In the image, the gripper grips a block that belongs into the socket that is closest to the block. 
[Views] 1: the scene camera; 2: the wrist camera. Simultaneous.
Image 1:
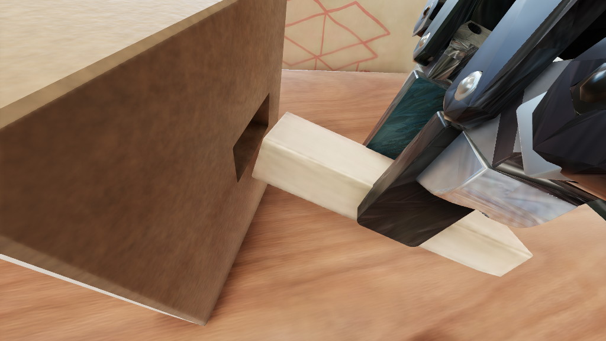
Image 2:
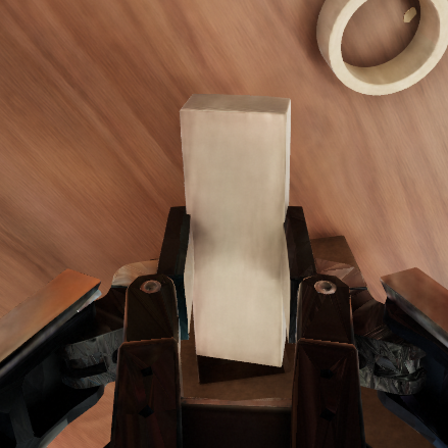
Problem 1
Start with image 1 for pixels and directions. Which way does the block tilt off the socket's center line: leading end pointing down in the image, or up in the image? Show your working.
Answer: Leading end at (270, 140)
50 mm back along its center line: (395, 193)
If it were straight, that would be at (406, 178)
The difference has a component of 18.3 px down in the image
At about 2.77 px/mm, that's 18.3 / 2.77 = 6.6 mm
Its back end leans asin(6.6 / 50) = 8° that way, so its leading end points up in the image
So: Up

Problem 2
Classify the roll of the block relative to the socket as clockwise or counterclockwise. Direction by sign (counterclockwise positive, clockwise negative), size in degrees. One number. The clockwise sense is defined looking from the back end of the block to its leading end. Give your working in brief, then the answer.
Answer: Across its leading end, its midline runs from (265, 156) to (276, 122)
Matched to the socket, that would run from (267, 153) to (274, 125)
So it's rolled about 18° clockwise
So: -18

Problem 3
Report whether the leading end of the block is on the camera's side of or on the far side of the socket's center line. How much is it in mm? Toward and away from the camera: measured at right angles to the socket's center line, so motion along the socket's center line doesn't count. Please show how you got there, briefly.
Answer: Image 1: leading end at (270, 140), socket at (254, 135)
Image 2: leading end at (241, 346), socket at (241, 356)
Let g be the gap along the axis, d the offset away from image 1's camera, and s the offset downward in image 1
s ≈ 0.1 mm
In image 1 it looks 5.9 mm out along the axis: 0.96 g + 0.28 d = 5.9
In image 2 it looks 0.4 mm across the axis (right is positive): -0.78 d + 0.63 s = 0.4
Solving: g = 6.3 mm, d = -0.4 mm
So: Camera's side, 0.4 mm

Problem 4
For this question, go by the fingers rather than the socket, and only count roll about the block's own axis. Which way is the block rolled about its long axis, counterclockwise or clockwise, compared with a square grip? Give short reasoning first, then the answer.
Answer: Across its leading end, its midline runs from (265, 156) to (276, 122)
Square in the fingers, that would run from (266, 154) to (275, 123)
So it's rolled about 10° clockwise
So: Clockwise

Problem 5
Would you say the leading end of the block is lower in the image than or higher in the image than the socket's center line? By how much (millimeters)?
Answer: Lower, 0.1 mm

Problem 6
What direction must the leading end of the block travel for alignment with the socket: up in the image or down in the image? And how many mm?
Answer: Up, 0.1 mm

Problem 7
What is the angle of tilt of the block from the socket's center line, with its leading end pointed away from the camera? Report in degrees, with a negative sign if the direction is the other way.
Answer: -5
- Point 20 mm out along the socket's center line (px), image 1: (307, 150)
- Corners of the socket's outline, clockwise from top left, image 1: (269, 91), (268, 127), (237, 183), (232, 148)
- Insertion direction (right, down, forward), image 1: [-0.96, -0.27, 0.03]
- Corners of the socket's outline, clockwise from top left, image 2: (194, 342), (280, 331), (291, 372), (198, 384)
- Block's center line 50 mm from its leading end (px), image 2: (237, 223)
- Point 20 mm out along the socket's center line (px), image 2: (238, 319)
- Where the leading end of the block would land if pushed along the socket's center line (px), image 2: (242, 357)
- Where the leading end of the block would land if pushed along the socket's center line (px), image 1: (253, 135)

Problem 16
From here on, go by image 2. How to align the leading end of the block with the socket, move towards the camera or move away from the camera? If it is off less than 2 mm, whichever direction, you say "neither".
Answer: neither
